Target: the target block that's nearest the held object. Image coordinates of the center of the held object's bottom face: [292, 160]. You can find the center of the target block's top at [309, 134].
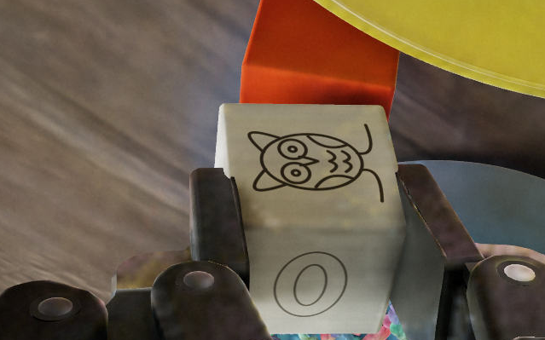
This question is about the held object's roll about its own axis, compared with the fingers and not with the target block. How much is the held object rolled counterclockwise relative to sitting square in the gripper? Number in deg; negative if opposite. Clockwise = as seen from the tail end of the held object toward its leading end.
-1
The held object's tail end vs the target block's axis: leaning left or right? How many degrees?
14° right
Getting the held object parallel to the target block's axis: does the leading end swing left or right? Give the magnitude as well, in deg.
14° right
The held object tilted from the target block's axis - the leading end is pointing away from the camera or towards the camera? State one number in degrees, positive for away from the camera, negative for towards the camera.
0
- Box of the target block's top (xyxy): [233, 64, 396, 197]
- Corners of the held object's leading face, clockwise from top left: [219, 100], [384, 102], [357, 213], [210, 213]
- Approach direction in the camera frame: [0.19, -0.72, 0.67]
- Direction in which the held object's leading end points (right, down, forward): [-0.05, -0.75, 0.66]
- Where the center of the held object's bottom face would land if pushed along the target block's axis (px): [298, 132]
